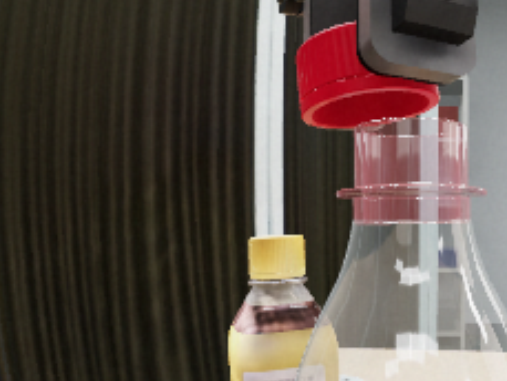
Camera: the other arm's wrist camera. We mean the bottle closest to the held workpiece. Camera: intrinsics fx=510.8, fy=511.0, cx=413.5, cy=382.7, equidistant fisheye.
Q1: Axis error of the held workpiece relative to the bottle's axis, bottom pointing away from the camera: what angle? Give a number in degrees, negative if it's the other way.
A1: -3
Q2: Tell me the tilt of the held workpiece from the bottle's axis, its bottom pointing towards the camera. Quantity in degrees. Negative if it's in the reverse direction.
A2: 3
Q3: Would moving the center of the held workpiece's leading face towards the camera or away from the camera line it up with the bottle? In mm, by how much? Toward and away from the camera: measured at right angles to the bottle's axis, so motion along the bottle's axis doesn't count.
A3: Can't tell exactly from this view: somewhere between 1.0 mm towards and 11.0 mm away. I'd look again from closer, or from another side.
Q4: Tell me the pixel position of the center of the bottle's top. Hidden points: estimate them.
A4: (410, 127)
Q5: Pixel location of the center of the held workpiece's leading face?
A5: (370, 109)
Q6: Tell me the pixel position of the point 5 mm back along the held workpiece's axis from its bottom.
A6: (368, 88)
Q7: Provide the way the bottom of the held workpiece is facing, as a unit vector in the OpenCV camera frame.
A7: [0.13, 0.96, 0.26]
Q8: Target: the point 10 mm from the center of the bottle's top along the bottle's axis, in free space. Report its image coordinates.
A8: (410, 84)
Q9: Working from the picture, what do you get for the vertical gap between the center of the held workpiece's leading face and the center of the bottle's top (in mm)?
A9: 3.2 mm
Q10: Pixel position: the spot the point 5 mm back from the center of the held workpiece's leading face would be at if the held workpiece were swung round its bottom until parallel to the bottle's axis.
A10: (371, 88)
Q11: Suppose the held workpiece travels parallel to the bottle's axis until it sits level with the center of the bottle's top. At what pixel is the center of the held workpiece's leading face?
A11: (370, 124)
